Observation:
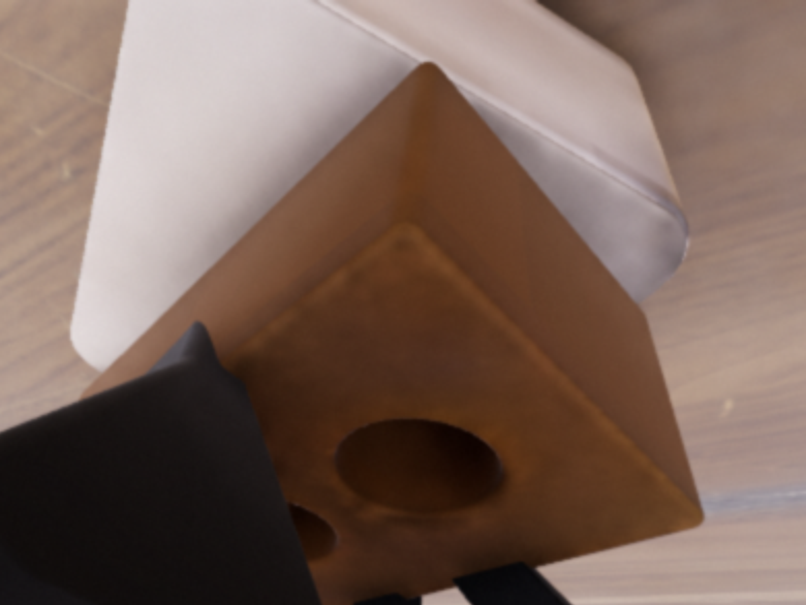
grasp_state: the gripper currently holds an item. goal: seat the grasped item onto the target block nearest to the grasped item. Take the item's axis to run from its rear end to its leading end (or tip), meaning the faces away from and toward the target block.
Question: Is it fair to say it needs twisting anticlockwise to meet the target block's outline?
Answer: Yes

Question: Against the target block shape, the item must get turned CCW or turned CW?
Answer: CCW

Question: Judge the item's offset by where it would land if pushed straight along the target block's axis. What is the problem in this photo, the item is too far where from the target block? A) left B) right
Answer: B

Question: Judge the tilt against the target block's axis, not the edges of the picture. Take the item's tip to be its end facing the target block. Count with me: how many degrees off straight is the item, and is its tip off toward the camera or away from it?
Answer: 4 degrees, away from the camera.

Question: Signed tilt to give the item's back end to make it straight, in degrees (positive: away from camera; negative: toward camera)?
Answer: +4°

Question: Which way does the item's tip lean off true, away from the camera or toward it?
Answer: Away

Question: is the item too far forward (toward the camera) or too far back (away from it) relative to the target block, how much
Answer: too far back, 5 mm

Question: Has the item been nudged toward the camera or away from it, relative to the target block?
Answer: Away from it

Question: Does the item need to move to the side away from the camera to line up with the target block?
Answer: No
